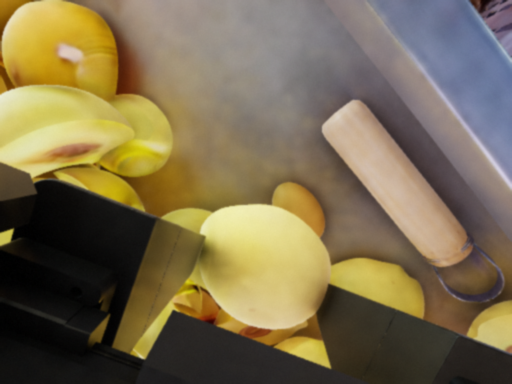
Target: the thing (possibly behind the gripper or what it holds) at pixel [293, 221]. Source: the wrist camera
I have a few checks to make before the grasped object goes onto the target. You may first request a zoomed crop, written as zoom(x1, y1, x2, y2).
zoom(100, 160, 320, 380)
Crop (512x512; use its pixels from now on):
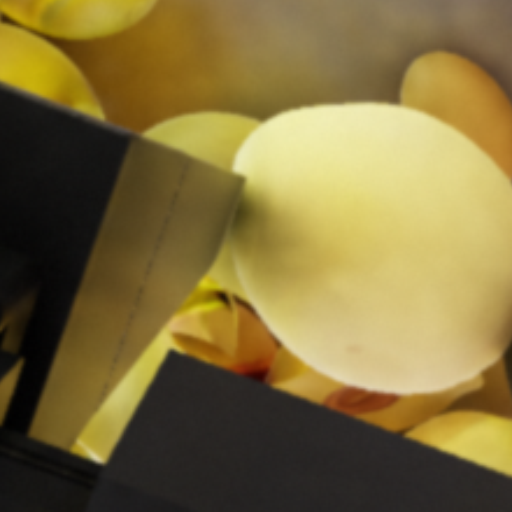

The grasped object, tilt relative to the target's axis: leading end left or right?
left

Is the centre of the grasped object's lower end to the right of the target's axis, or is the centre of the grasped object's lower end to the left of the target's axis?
left

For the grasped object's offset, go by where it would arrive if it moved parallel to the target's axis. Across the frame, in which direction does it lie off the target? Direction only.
left

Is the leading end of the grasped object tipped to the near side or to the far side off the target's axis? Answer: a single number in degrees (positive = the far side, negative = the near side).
-8

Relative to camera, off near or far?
Far

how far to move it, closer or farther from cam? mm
closer, 7 mm

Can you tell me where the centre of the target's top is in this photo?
(451, 143)

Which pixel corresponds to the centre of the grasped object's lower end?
(382, 232)

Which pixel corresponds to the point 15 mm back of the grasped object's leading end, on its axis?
(372, 290)

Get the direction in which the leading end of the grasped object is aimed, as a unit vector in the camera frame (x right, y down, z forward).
[0.15, -0.54, 0.83]

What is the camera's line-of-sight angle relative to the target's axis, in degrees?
29

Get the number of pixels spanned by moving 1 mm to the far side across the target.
3.5

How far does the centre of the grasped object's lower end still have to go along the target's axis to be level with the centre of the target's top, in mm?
35 mm

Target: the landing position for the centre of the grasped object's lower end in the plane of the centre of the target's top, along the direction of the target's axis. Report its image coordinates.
(420, 156)

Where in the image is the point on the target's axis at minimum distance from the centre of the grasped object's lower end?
(418, 219)
